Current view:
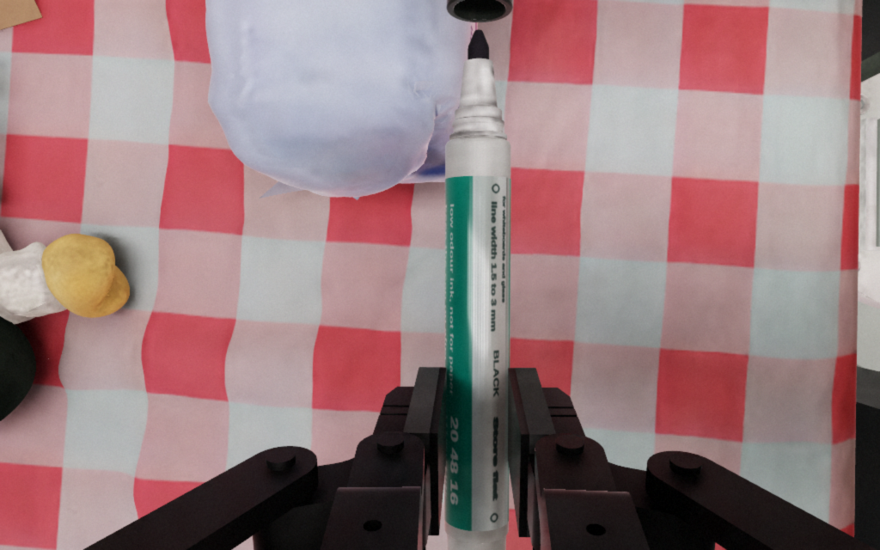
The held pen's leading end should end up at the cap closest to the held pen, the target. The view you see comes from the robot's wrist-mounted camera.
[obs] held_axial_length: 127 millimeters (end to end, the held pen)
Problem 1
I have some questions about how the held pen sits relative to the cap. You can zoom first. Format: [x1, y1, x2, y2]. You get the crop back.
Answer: [420, 0, 630, 210]
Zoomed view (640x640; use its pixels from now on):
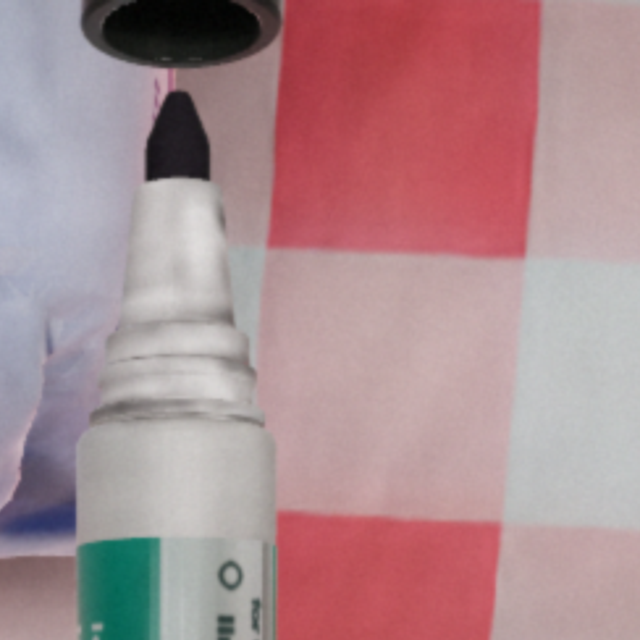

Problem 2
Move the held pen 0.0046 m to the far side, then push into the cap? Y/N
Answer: No. Tilt the held pen's tail end 2 degrees to the near side, pivoting on its leading end. Then make that move, and slide it straight in.

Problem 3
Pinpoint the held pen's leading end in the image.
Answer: [177, 93]

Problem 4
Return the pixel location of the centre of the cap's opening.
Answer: [181, 30]

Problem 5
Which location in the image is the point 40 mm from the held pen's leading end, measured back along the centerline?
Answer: [176, 605]

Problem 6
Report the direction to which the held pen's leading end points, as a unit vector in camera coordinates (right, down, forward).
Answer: [0.00, -1.00, -0.04]

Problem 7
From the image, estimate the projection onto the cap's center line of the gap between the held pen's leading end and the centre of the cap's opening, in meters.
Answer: 0.0069 m

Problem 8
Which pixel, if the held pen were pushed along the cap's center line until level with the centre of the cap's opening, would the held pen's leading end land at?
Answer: [179, 5]

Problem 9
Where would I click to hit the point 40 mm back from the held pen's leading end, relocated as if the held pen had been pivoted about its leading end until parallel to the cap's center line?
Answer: [168, 603]

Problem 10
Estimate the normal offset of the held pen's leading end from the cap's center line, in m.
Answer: 0.0046 m
